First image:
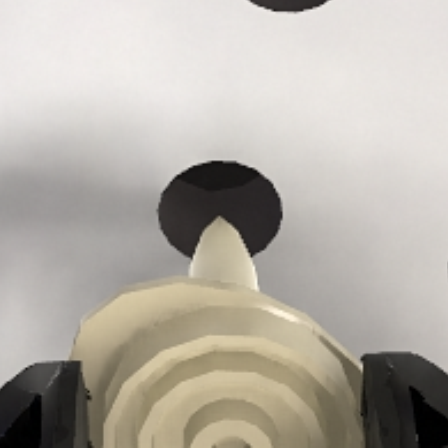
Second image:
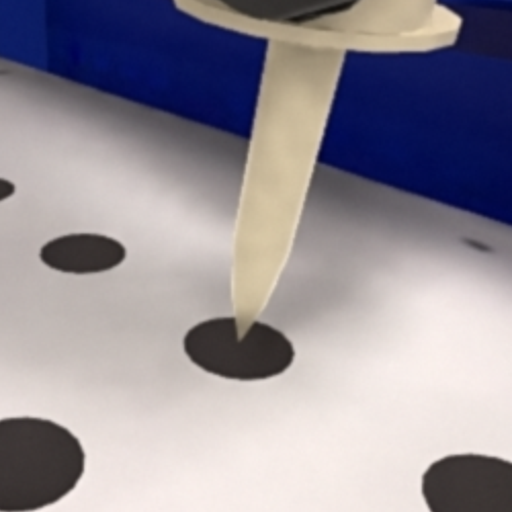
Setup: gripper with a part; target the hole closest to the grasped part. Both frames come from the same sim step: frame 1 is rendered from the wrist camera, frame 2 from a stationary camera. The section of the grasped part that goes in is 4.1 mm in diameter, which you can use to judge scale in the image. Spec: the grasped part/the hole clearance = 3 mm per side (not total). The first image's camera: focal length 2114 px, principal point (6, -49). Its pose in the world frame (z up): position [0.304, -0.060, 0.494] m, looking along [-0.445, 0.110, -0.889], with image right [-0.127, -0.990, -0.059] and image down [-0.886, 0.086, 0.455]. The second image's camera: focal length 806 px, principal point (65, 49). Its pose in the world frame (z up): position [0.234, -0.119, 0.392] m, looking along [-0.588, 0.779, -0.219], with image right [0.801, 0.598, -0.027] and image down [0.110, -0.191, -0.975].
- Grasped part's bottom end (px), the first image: (219, 215)
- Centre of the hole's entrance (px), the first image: (220, 213)
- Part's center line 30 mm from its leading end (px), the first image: (228, 392)
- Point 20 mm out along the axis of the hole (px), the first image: (228, 366)
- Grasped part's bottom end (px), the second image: (238, 342)
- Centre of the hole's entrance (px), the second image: (238, 346)
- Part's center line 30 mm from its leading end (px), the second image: (307, 43)
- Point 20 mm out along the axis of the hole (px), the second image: (242, 145)
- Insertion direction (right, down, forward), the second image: [0.03, 0.98, 0.22]
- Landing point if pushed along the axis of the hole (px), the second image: (238, 346)
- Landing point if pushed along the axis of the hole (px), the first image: (219, 212)

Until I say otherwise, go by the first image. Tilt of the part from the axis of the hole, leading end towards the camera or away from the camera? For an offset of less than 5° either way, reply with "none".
Away

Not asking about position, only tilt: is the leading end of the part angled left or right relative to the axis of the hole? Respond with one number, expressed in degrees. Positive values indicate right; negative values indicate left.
0

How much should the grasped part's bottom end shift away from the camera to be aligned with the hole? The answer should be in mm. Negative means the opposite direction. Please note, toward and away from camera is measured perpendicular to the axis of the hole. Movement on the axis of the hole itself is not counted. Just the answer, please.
0.0

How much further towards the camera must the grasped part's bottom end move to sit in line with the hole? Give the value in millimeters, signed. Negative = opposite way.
0.0
